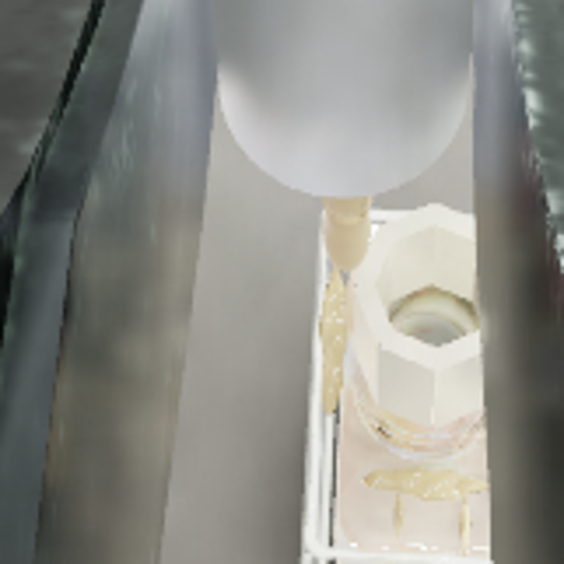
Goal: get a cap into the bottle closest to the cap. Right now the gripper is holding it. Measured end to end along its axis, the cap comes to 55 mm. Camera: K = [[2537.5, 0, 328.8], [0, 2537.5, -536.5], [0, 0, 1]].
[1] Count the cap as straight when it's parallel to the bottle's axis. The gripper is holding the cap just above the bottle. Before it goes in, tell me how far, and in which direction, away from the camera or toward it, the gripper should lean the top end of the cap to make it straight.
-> 6 degrees, toward the camera
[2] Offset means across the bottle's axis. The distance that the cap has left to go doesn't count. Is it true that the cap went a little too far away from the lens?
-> Yes
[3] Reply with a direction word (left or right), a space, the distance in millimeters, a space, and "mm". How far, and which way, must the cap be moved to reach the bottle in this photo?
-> right 6 mm
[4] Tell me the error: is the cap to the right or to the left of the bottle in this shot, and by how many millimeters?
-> To the left, 6 millimeters
